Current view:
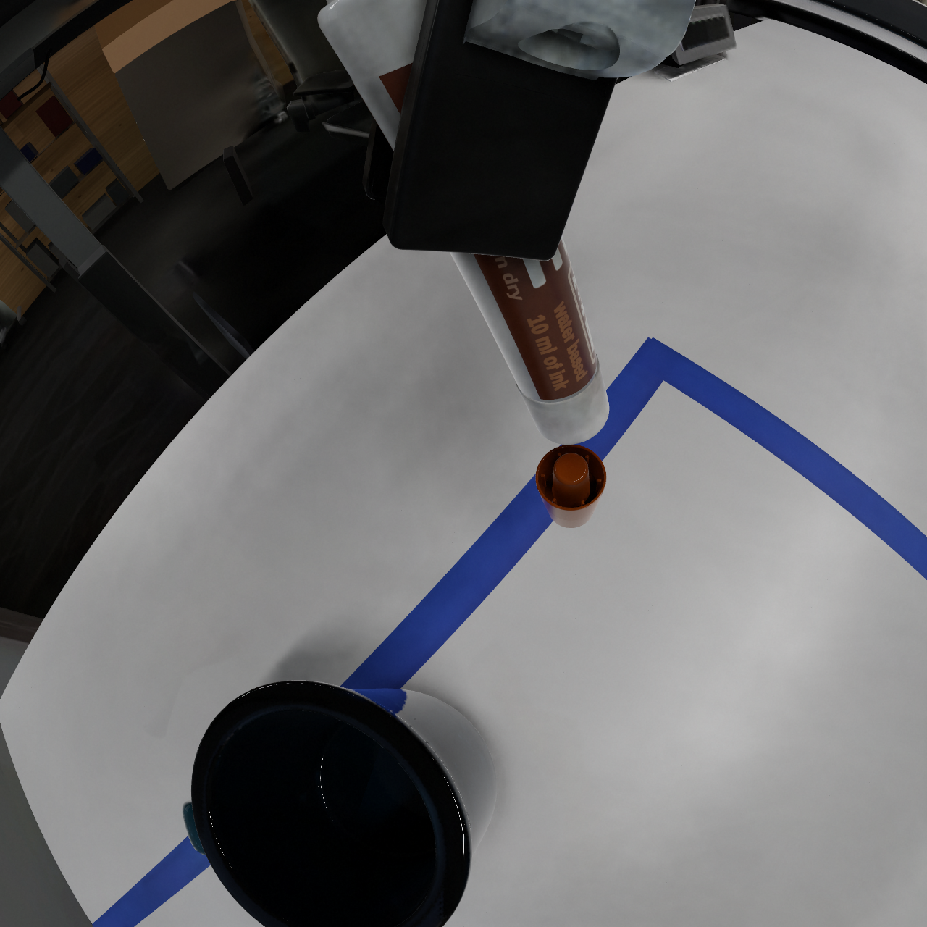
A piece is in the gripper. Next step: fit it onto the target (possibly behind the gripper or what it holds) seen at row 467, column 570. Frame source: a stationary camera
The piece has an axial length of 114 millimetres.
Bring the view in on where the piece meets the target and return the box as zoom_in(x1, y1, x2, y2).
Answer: zoom_in(480, 320, 680, 520)
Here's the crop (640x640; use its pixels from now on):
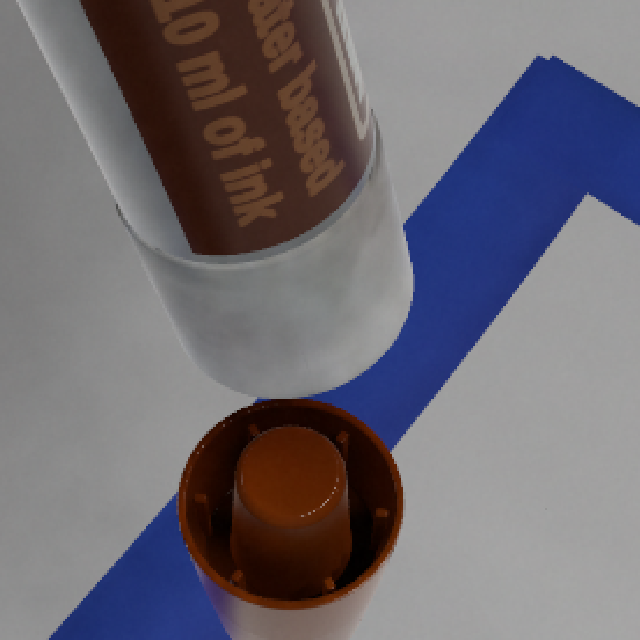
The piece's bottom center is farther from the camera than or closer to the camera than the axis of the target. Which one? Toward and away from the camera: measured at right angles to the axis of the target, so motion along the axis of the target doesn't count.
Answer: farther
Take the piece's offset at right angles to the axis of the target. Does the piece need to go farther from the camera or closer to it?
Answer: Closer to the camera, by 8.2 mm.
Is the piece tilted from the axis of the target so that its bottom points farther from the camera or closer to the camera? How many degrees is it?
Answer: 4.2° closer
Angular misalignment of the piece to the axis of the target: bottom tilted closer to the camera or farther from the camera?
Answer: closer
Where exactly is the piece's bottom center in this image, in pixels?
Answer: (292, 294)
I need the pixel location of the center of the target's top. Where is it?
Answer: (290, 472)
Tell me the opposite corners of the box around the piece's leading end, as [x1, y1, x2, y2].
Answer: [174, 197, 414, 400]
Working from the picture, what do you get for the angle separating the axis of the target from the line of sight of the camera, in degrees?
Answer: 23.9
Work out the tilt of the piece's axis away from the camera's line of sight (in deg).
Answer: 36.1
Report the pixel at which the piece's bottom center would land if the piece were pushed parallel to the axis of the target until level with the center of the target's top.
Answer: (294, 378)
